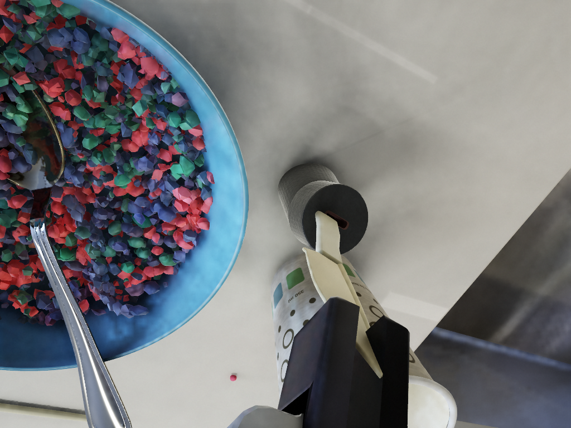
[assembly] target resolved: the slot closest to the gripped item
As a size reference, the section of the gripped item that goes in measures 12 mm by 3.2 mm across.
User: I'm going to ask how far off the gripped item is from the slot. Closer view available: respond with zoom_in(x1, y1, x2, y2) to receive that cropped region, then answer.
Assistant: zoom_in(260, 130, 400, 270)
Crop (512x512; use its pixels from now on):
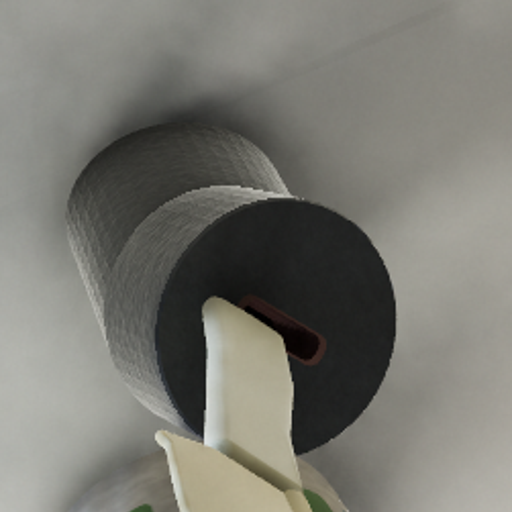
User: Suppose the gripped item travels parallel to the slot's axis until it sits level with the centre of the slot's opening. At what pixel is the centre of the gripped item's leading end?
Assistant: [236, 320]
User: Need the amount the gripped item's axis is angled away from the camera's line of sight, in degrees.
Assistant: 12 degrees
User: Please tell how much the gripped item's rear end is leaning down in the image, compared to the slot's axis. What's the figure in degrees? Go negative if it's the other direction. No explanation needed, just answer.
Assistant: 9
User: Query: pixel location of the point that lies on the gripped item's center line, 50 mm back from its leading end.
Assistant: [266, 412]
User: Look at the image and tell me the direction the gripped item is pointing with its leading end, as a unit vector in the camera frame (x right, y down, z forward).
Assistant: [0.03, -0.18, 0.98]
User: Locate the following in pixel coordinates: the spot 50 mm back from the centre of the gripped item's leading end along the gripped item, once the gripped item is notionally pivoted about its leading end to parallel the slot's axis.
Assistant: [433, 392]
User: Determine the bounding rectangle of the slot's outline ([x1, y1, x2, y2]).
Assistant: [241, 300, 319, 360]
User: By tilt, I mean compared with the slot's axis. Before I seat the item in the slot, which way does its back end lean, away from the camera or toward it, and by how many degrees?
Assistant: Toward the camera, by 19 degrees.
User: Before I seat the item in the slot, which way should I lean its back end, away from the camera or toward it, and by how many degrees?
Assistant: Away from the camera, by 19 degrees.
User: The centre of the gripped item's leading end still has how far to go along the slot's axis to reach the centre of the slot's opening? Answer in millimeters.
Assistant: 1.7 mm
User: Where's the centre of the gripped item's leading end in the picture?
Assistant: [241, 322]
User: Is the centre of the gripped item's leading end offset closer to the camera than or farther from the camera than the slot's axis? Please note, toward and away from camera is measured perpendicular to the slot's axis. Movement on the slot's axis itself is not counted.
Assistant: Closer
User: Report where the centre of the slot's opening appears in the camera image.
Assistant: [280, 330]
